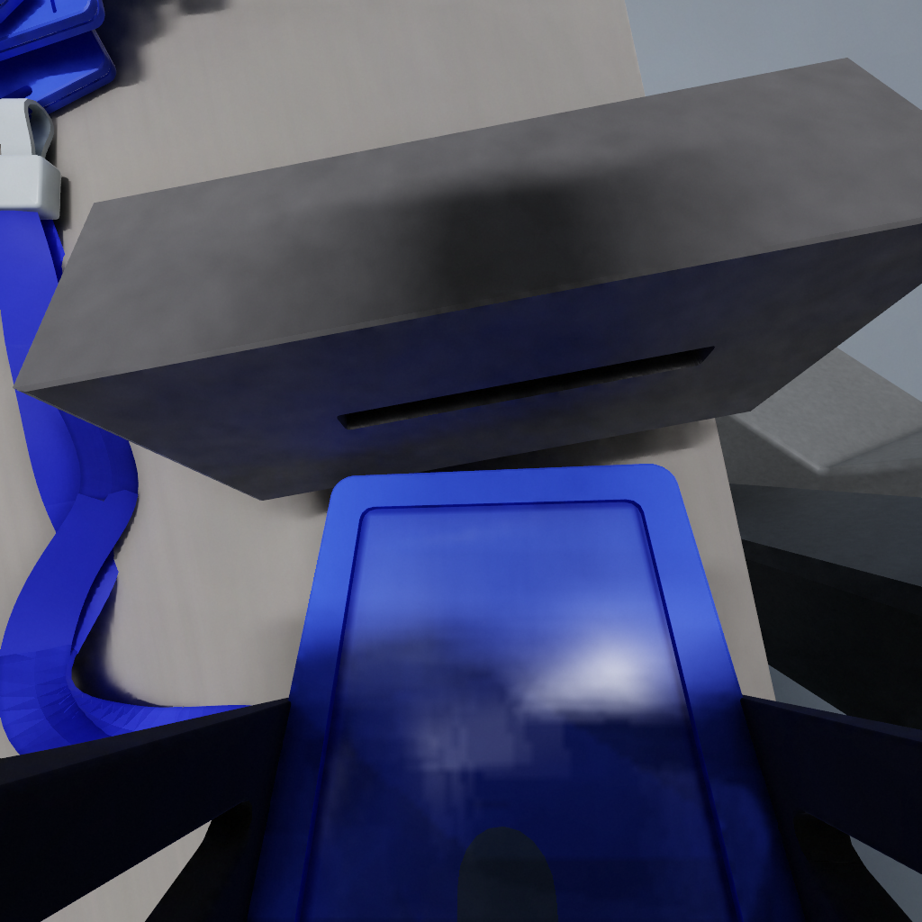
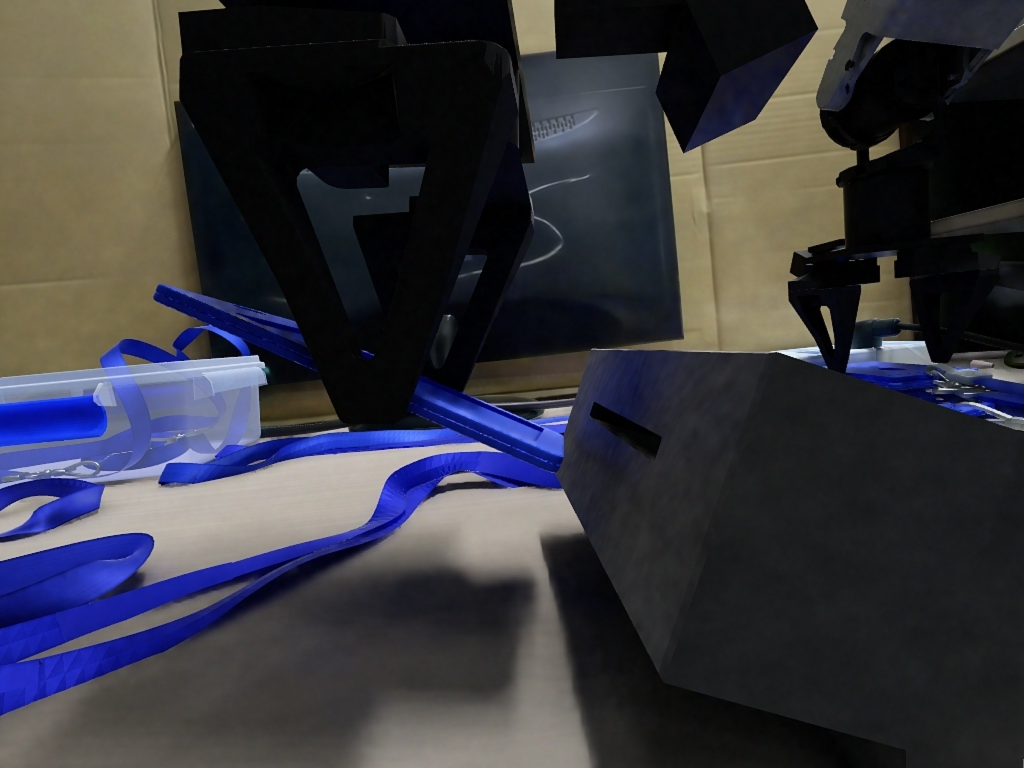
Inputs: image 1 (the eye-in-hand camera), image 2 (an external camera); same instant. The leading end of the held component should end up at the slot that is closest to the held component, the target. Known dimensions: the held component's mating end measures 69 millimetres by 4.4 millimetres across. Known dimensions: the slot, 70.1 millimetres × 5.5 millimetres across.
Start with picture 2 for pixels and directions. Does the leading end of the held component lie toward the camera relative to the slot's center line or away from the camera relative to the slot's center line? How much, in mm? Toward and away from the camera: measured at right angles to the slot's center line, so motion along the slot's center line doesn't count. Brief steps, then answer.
Picture 2: leading end at (561, 451), slot at (616, 424)
Picture 1: leading end at (493, 473), slot at (523, 389)
Let g be the gap along the axis, d the offset away from picture 2's camera, and s the offset downward in picture 2
s ≈ 11.8 mm
In picture 2 it looks 12.6 mm out along the axis: 0.96 g + 0.27 d - 0.01 s = 12.6
In picture 1 it looks -10.6 mm across the axis (right is positive): -0.99 d - 0.13 s = -10.6
Solving: g = 10.7 mm, d = 9.2 mm
Answer: away, 9.2 mm
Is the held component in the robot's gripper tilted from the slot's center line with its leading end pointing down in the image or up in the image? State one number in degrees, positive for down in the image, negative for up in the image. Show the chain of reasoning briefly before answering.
Leading end at (561, 451)
50 mm back along its center line: (407, 384)
If it were straight, that would be at (395, 400)
The difference has a component of 18.2 px up in the image
At about 3.43 px/mm, that's 18.2 / 3.43 = 5.3 mm
Its rear end leans asin(5.3 / 50) = 6° that way, so its leading end points down in the image
Answer: 6
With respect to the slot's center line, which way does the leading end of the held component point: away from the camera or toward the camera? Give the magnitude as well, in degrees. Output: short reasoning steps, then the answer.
If it were straight, the held component would be seen about 79° from end-on
It's seen about 88° from end-on
Its rear end leans 88 - 79 = 9° away from the camera, so its leading end points toward the camera
Answer: toward, 9 degrees
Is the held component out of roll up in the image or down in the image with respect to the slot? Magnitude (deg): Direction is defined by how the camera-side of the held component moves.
up, 2 degrees
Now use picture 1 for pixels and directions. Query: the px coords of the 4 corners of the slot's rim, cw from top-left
(335, 416), (717, 345), (699, 365), (346, 430)
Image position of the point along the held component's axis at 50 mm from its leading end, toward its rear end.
(503, 790)
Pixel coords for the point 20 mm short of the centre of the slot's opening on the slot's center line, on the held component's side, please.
(552, 489)
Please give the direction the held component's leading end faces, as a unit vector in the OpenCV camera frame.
[0.02, -0.88, 0.47]
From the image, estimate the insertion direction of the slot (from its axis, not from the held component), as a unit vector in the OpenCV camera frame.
[-0.16, -0.90, 0.40]
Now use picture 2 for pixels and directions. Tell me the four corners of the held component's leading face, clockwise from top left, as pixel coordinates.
(564, 435), (564, 457), (557, 475), (560, 447)
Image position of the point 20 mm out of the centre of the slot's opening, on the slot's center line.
(547, 403)
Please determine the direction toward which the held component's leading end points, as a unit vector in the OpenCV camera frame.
[0.92, 0.39, -0.10]
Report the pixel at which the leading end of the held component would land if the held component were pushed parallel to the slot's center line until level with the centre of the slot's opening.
(596, 461)
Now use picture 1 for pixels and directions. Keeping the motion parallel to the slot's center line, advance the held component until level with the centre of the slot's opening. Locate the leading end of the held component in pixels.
(484, 429)
